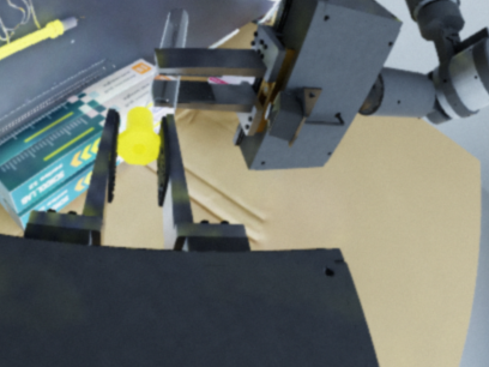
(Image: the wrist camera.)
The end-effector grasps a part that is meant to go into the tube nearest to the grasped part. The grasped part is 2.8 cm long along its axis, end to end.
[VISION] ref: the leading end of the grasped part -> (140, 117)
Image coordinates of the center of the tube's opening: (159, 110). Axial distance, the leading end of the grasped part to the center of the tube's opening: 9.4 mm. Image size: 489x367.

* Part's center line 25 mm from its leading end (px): (139, 145)
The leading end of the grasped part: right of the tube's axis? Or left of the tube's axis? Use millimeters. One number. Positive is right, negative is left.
-11
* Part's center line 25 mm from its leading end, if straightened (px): (132, 146)
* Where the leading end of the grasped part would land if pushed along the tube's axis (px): (142, 107)
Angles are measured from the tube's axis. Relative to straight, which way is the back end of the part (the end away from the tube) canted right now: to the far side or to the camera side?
Camera side
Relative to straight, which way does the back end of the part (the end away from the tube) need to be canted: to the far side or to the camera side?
Far side
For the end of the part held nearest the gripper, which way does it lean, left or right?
right
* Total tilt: 9 deg
